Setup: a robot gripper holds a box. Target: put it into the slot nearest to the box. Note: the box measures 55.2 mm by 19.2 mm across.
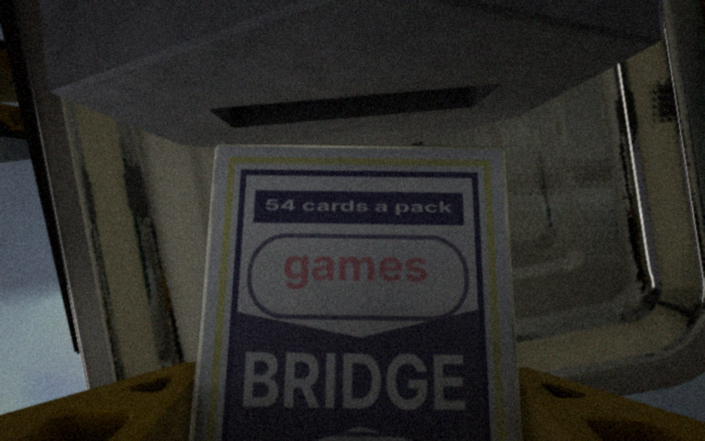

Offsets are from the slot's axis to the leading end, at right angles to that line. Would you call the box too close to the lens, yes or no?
Yes
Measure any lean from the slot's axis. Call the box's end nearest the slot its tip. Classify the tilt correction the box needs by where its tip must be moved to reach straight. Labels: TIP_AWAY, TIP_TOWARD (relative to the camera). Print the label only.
TIP_TOWARD
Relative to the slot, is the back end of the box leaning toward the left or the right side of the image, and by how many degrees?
Toward the left side, 5 degrees
